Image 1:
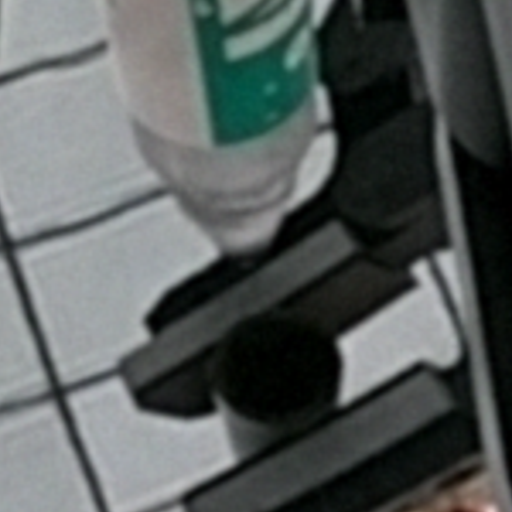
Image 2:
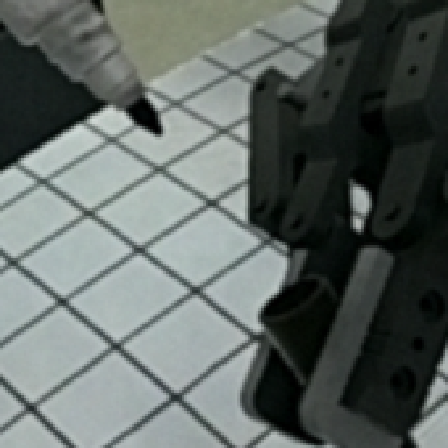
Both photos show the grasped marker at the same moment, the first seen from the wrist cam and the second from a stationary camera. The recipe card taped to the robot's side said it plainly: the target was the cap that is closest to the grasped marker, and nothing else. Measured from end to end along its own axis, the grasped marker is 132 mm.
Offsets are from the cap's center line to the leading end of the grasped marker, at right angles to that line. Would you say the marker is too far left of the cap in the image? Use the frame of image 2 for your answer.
Yes
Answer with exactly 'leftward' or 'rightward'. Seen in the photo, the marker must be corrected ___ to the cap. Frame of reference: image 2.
rightward
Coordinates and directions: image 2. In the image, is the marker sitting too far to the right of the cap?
No
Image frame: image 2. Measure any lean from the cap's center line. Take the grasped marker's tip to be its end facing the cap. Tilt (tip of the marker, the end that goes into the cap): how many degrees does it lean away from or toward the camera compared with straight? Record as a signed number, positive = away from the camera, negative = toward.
-2°
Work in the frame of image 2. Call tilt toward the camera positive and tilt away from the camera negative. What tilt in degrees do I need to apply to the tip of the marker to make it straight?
-2°
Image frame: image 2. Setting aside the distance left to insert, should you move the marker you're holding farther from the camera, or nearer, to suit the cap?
Farther
